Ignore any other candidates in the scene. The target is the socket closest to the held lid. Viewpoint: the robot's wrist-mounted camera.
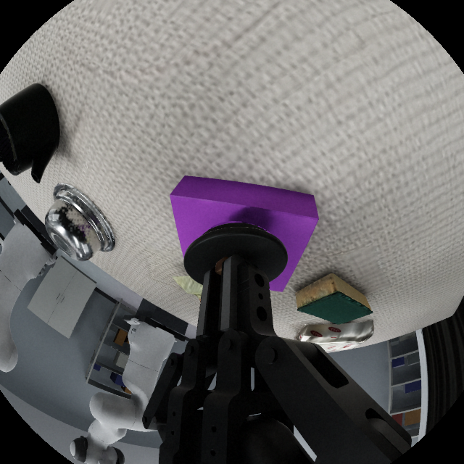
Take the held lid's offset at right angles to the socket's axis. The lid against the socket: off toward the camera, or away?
toward the camera
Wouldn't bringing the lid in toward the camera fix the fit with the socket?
No
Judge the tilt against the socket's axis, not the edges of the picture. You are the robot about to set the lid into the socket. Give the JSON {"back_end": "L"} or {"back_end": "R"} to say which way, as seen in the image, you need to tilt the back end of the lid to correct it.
{"back_end": "L"}
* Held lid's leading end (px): [235, 251]
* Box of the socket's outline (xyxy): [202, 221, 281, 273]
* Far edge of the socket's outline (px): [235, 272]
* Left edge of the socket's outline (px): [202, 242]
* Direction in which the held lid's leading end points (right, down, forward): [-0.04, -0.73, 0.68]
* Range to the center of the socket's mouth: 15.1 cm
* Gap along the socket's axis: 22.1 mm
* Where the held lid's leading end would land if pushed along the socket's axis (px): [241, 226]
